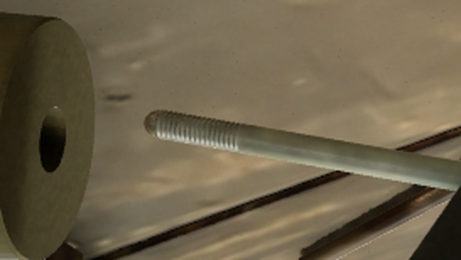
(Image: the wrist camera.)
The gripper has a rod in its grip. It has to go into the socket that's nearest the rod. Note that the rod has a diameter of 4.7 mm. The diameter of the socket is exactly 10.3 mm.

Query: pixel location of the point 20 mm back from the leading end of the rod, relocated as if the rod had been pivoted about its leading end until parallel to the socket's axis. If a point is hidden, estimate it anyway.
(275, 131)
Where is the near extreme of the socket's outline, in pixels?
(39, 139)
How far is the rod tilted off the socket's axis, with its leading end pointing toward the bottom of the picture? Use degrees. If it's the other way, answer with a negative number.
-6
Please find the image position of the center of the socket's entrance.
(53, 139)
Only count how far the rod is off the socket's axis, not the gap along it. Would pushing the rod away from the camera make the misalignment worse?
Yes
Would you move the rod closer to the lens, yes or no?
Yes
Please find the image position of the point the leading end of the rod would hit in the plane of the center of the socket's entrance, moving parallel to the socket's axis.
(61, 115)
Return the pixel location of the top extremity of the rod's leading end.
(149, 108)
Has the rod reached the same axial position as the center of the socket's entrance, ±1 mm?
no
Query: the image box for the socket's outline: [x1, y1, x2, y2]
[39, 106, 66, 172]
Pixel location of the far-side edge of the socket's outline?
(65, 140)
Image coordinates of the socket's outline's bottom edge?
(50, 173)
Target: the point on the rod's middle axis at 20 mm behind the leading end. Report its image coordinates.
(267, 142)
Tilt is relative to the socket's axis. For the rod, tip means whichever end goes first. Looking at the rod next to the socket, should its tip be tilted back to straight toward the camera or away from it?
Its tip should be tilted back toward the camera.
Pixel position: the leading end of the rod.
(147, 121)
